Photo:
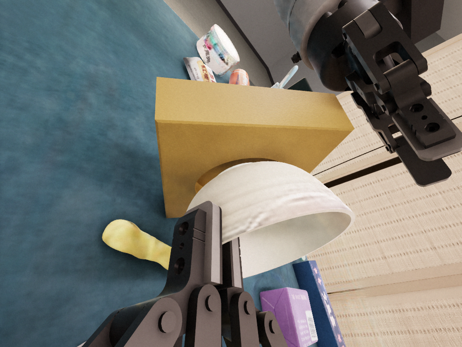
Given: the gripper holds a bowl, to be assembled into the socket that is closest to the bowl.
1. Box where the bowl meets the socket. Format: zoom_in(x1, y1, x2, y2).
zoom_in(120, 20, 370, 270)
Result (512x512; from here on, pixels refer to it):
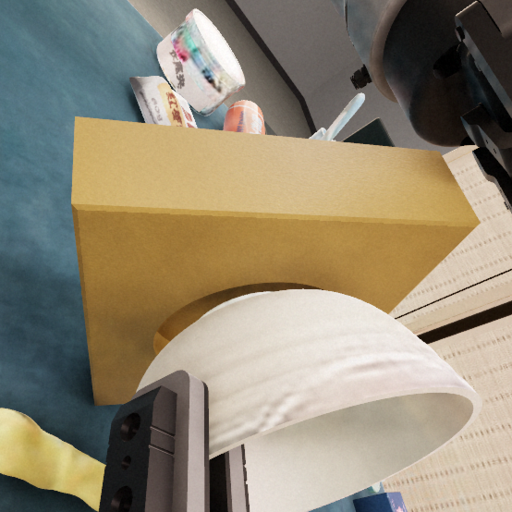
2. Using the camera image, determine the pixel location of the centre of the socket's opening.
(249, 337)
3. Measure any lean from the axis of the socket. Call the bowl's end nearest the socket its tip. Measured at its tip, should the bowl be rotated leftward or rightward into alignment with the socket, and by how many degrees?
Rightward, 8°
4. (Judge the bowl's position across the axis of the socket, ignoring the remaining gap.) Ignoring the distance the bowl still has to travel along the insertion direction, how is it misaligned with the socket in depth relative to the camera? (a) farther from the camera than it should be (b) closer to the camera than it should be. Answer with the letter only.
b
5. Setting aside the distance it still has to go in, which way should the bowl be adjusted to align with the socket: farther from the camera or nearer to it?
Farther
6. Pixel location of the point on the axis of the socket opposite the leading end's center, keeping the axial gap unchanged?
(252, 350)
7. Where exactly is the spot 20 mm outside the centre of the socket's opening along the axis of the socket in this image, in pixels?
(257, 379)
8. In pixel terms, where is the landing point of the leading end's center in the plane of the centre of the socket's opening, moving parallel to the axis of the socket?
(243, 319)
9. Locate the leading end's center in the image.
(245, 333)
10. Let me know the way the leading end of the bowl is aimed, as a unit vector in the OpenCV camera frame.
[-0.28, -0.78, 0.57]
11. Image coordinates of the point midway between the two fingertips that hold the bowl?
(182, 420)
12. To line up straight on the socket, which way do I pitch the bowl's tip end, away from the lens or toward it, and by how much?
Toward the lens, 5°
